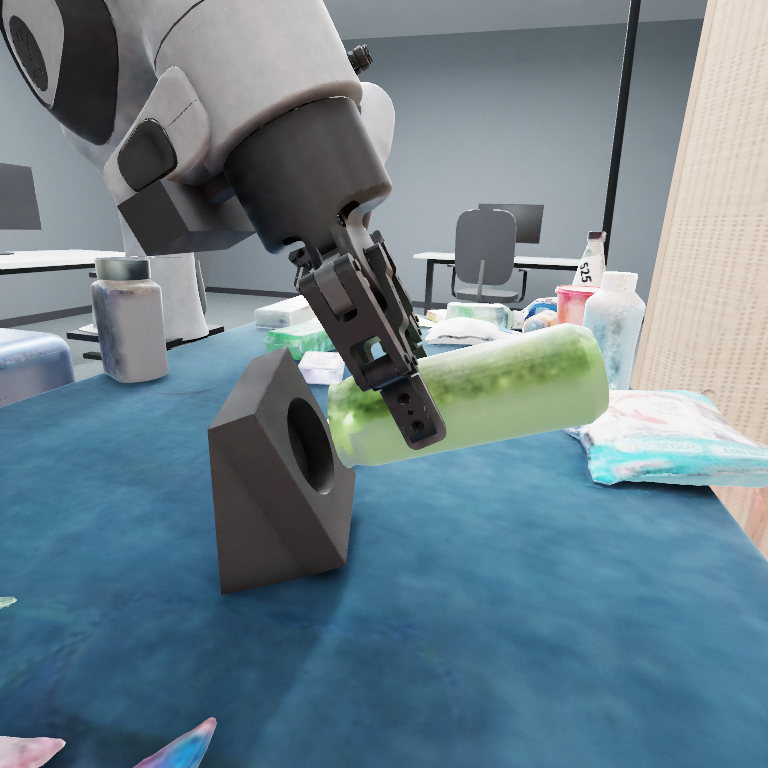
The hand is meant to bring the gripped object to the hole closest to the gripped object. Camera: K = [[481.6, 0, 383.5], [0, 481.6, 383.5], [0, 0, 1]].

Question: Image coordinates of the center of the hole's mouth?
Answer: (312, 445)

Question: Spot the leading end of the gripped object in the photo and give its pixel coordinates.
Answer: (341, 424)

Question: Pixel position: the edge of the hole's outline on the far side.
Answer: (328, 439)

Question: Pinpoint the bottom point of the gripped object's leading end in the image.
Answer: (350, 468)

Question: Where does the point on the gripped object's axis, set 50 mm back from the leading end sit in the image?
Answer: (421, 407)

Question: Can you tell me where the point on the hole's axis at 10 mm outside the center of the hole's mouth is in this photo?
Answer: (327, 440)

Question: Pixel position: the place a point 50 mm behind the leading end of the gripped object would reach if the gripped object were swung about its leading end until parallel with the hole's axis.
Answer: (419, 398)

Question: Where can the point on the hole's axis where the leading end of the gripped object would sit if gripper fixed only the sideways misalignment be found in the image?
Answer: (344, 434)

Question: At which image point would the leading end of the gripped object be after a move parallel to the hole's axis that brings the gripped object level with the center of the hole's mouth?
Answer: (308, 435)

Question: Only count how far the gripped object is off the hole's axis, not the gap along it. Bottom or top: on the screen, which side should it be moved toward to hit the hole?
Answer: bottom

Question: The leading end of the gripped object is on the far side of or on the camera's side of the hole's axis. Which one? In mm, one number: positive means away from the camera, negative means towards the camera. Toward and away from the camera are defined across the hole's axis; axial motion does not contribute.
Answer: -0.8

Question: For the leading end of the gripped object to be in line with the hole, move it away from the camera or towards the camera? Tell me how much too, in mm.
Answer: Away, 0.8 mm

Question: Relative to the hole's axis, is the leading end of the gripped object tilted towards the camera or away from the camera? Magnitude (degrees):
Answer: Towards, 1°

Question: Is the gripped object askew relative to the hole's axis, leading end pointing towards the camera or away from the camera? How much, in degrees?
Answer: Towards, 1°
